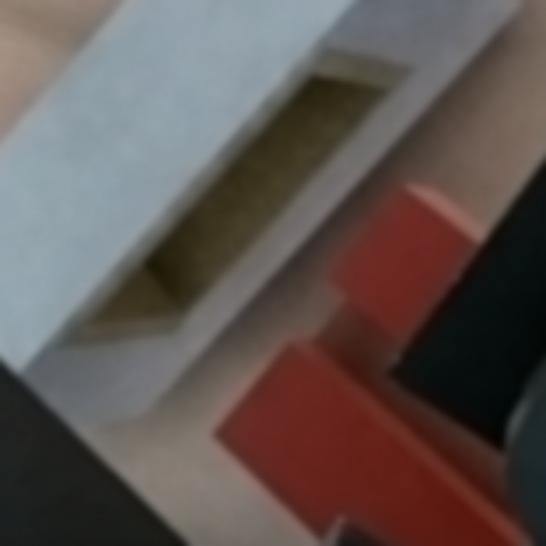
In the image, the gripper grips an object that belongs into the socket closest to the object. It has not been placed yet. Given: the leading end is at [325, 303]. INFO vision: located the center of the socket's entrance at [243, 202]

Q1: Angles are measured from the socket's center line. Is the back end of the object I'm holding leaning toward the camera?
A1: No.

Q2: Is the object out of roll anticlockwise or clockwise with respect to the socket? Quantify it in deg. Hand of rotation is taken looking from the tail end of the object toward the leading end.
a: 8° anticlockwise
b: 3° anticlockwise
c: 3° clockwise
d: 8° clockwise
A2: d

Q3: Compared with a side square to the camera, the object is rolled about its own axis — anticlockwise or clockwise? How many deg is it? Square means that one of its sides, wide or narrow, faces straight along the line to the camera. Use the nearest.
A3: Anticlockwise, 13°
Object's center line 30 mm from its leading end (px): [496, 452]
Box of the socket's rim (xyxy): [84, 73, 390, 325]
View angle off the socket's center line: 68°
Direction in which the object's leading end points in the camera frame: [-0.77, -0.60, 0.23]
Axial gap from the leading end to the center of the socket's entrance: 18.4 mm
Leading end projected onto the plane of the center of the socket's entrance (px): [242, 204]
